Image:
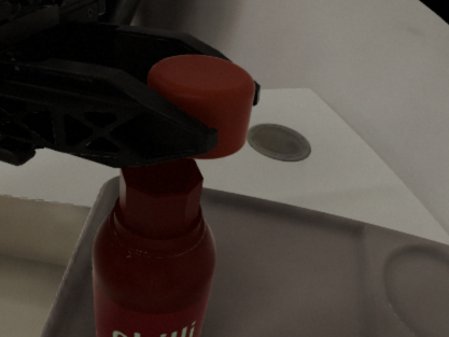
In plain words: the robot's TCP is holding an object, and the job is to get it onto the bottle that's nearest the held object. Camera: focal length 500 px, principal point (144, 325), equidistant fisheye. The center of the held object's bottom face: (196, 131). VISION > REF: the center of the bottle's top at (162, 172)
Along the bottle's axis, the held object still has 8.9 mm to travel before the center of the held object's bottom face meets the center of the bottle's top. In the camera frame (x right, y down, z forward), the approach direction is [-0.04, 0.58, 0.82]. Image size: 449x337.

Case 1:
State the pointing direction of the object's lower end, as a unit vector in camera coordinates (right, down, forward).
[-0.03, 0.59, 0.80]

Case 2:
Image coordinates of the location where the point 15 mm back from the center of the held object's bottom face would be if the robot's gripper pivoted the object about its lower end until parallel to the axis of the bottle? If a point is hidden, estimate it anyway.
(201, 88)

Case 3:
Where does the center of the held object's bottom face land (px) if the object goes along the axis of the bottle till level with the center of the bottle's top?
(192, 155)

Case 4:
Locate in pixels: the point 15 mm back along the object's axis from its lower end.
(200, 88)

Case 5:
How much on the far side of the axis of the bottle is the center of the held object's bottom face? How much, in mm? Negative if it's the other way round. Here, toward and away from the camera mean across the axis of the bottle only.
10.6

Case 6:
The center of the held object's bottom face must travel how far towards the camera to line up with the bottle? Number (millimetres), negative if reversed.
10.6
